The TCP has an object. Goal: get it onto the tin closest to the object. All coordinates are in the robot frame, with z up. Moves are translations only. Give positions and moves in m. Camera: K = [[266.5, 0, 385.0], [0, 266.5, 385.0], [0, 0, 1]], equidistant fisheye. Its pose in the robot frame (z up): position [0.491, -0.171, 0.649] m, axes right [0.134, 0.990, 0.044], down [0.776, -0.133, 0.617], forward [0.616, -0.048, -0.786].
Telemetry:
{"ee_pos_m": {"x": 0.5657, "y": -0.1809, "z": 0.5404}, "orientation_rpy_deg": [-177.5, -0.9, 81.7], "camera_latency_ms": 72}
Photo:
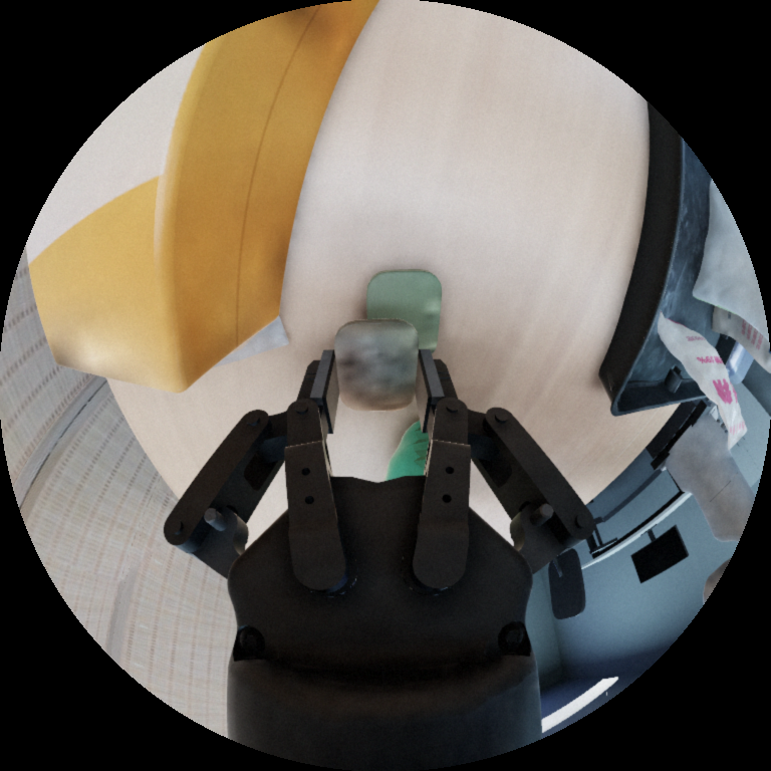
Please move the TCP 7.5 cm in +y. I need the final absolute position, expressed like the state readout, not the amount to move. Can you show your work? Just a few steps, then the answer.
Now at {"x": 0.5657, "y": -0.1809, "z": 0.5404}
Move by {"x": 0.0000, "y": 0.0750, "z": 0.0000}
x: 0.5657 + 0.0000 = 0.5657
y: -0.1809 + 0.0750 = -0.1059
z: 0.5404 + 0.0000 = 0.5404
Answer: {"x": 0.5657, "y": -0.1059, "z": 0.5404}
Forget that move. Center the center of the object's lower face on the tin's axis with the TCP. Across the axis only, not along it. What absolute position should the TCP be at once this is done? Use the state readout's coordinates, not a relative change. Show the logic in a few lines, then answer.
Now at {"x": 0.5657, "y": -0.1809, "z": 0.5404}
Move by {"x": -0.0142, "y": 0.0175, "z": 0.0000}
x: 0.5657 - 0.0142 = 0.5515
y: -0.1809 + 0.0175 = -0.1634
z: 0.5404 + 0.0000 = 0.5404
Answer: {"x": 0.5515, "y": -0.1634, "z": 0.5404}
